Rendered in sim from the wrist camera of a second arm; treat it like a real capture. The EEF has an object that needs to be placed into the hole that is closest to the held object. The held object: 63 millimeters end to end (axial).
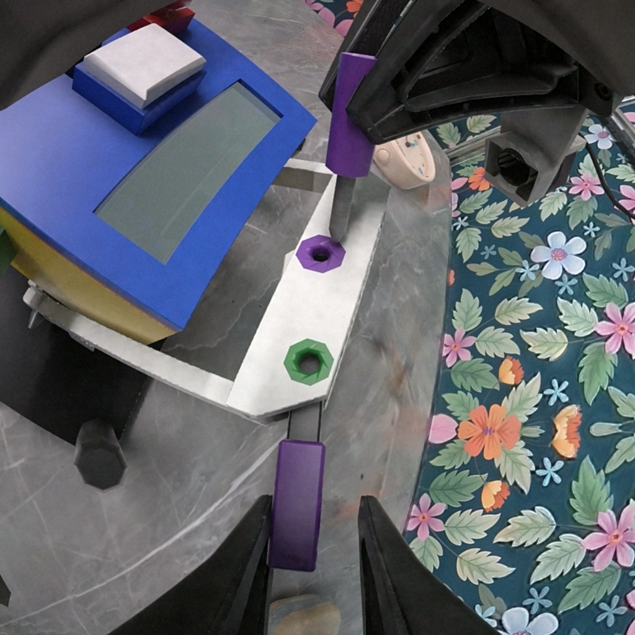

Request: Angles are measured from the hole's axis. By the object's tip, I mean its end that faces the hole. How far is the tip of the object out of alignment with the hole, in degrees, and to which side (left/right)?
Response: 6 degrees, left
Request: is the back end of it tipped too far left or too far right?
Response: right
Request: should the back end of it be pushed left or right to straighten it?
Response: left
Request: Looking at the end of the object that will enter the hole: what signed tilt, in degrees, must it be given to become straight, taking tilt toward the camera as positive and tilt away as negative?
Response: -11°
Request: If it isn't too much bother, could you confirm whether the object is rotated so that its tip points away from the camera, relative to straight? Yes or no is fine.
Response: No
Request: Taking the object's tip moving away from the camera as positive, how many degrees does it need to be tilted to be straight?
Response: 11°
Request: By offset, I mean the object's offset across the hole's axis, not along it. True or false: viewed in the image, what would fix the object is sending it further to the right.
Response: False
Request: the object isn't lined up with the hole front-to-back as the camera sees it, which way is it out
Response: back, away from the camera
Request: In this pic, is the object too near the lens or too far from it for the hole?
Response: Too far
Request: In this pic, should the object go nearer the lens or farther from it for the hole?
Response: Nearer
